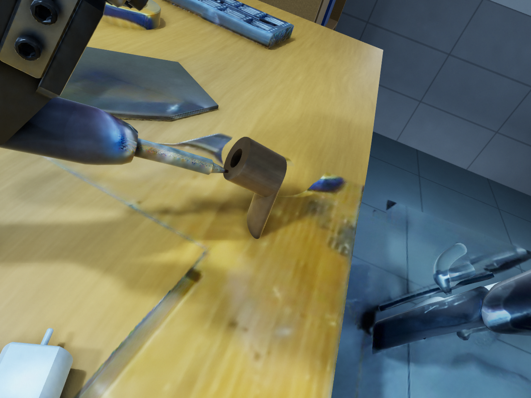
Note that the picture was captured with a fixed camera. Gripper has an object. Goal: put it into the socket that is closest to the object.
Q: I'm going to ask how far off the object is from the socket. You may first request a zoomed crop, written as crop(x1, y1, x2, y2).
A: crop(160, 110, 260, 210)
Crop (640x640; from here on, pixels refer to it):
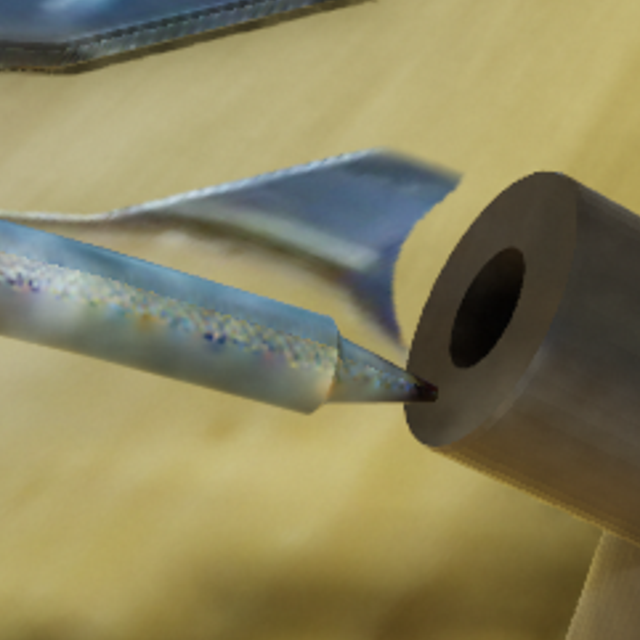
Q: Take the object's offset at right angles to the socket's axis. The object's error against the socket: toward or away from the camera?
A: Toward
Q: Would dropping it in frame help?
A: No
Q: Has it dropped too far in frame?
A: Yes
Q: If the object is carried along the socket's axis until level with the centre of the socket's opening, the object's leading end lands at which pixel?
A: (467, 409)
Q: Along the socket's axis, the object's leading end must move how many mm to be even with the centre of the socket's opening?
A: 2.4 mm
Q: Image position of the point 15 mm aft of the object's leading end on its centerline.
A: (230, 348)
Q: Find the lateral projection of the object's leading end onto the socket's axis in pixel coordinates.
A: (458, 293)
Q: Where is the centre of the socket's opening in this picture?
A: (486, 307)
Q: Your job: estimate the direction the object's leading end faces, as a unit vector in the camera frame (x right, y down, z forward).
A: [0.85, 0.17, 0.50]
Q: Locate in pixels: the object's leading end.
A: (438, 395)
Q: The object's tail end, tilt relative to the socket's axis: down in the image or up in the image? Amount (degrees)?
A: 11.7° down
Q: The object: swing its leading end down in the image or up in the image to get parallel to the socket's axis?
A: Down
